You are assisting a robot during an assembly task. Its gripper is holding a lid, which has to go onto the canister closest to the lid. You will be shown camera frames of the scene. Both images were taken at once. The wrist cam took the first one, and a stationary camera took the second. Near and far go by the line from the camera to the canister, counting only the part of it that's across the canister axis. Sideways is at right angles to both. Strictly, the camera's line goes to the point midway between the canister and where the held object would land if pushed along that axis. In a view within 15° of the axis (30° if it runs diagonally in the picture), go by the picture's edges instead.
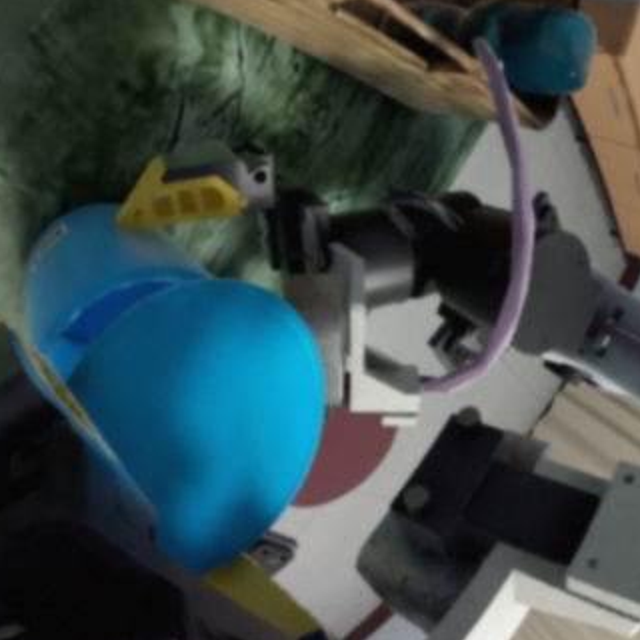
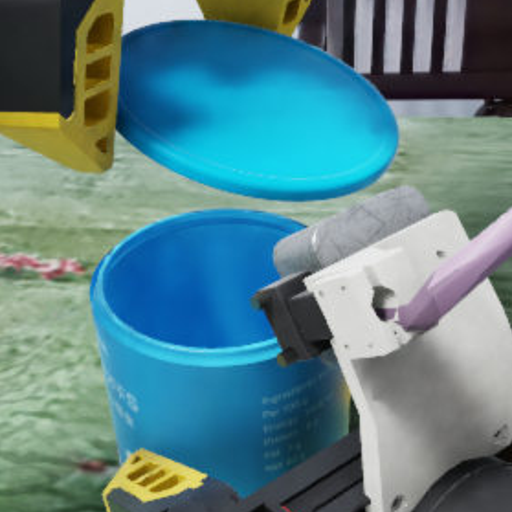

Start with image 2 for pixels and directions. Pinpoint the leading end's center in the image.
(244, 104)
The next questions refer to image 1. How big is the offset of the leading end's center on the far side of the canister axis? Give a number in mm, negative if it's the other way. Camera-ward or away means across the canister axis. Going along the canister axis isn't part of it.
-14
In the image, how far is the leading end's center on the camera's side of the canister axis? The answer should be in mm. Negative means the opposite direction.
+14
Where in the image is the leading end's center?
(203, 442)
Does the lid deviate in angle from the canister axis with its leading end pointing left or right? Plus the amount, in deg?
left, 18°
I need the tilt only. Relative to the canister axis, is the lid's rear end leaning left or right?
right
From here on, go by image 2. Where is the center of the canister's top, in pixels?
(216, 270)
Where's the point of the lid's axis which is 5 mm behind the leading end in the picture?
(248, 91)
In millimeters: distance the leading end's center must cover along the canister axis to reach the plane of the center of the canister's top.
62 mm
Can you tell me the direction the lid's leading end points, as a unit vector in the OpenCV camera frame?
[-0.15, 0.75, 0.64]
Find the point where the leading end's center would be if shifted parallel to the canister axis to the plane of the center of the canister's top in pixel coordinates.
(252, 258)
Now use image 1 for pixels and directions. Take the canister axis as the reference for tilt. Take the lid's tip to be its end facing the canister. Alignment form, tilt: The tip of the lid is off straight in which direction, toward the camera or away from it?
The tip is off straight by 6° away from the camera.
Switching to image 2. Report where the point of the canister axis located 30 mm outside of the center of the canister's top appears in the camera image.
(211, 200)
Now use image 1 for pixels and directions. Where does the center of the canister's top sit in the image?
(150, 376)
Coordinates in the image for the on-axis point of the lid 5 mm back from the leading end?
(212, 448)
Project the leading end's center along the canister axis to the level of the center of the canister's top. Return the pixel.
(148, 345)
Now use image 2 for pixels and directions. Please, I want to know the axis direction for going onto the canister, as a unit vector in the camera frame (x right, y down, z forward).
[0.14, 0.85, 0.50]
